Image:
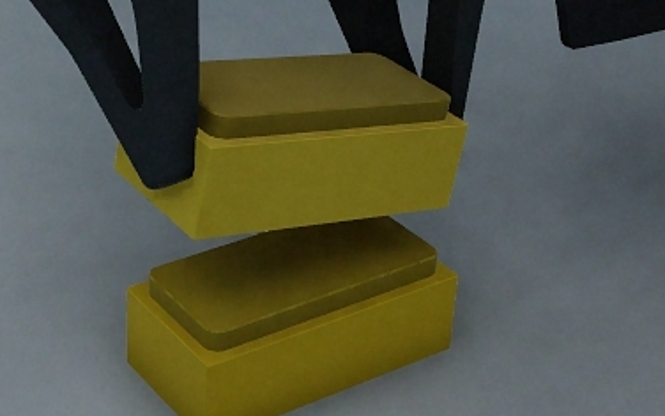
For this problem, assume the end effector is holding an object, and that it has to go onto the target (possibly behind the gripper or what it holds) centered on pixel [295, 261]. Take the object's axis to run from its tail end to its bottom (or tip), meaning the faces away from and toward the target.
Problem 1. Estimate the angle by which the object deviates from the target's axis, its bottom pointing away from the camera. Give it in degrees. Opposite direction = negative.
-6
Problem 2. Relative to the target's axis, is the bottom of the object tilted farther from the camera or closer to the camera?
Closer
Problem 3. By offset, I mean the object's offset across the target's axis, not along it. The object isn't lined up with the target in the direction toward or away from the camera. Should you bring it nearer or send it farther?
Nearer
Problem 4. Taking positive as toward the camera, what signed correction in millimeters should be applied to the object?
+2 mm
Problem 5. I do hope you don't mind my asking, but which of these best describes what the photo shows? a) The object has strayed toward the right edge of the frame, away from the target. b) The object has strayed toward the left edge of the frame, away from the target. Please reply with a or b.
b
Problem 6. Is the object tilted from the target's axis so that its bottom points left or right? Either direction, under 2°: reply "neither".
Left
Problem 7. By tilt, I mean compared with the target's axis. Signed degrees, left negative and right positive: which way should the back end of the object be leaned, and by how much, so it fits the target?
-8°
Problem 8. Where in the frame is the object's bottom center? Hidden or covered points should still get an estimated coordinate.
(283, 188)
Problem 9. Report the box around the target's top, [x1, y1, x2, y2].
[140, 197, 446, 336]
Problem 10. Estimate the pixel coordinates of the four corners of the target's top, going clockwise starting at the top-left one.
(140, 269), (366, 197), (446, 253), (211, 336)
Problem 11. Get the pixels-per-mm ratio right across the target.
4.8
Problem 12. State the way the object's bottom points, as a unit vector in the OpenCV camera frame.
[-0.16, 0.93, 0.34]
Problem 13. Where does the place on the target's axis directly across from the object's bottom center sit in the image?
(299, 193)
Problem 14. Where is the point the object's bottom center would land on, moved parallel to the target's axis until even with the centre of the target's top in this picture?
(279, 255)
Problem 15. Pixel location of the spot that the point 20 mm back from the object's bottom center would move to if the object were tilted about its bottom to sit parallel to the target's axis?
(287, 101)
